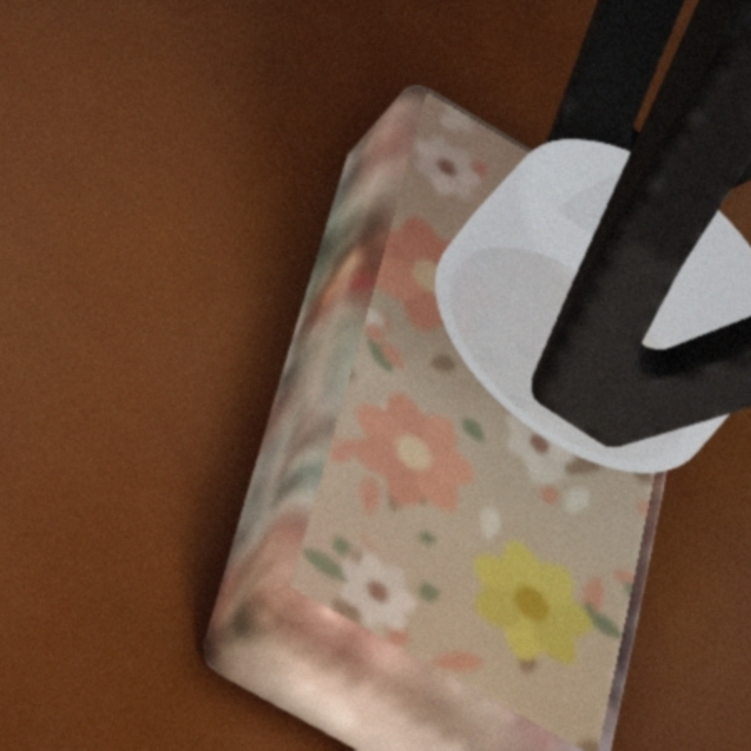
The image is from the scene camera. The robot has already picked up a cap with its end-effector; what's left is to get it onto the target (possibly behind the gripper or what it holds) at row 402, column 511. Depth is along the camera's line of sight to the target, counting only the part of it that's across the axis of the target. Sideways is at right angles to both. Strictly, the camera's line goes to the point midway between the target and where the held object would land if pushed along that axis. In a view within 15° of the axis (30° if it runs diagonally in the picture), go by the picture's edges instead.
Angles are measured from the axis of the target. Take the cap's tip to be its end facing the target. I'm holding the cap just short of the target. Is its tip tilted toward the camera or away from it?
Toward the camera.
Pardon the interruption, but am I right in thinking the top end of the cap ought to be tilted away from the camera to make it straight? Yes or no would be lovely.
No
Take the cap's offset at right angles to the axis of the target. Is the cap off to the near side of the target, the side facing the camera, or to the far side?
near
